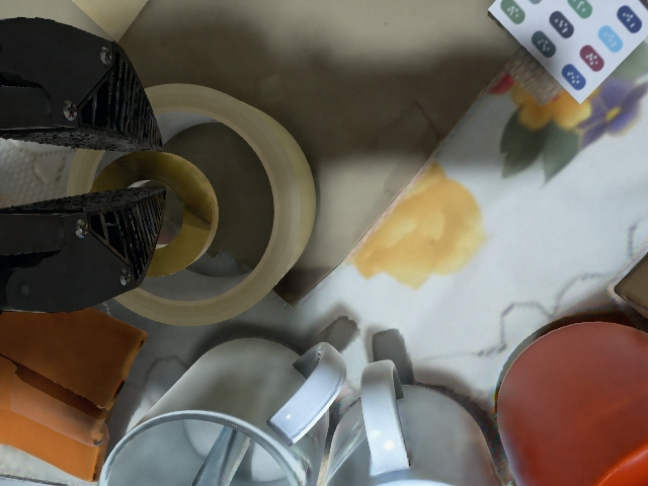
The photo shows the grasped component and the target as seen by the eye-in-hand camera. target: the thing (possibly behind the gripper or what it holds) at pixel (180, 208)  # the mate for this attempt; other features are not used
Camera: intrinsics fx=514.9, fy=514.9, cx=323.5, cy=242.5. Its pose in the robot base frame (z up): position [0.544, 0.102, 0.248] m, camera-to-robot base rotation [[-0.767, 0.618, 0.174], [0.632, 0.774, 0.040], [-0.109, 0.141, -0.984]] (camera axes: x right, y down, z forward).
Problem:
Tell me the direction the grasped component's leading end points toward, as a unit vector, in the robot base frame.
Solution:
[0.05, -0.04, -1.00]
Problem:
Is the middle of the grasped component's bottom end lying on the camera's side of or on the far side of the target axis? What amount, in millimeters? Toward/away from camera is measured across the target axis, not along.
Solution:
7.0 mm to the far side
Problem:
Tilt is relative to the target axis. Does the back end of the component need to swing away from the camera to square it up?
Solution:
Yes
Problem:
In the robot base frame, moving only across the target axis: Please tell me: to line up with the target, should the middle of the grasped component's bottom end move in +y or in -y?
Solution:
+y
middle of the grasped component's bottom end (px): (160, 212)
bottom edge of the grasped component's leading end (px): (173, 270)
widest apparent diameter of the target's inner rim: 192 px
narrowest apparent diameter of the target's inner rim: 179 px
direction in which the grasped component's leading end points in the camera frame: [0.05, -0.15, 0.99]
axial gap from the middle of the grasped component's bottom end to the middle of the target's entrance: 4.1 mm
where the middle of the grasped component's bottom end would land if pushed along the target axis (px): (164, 211)
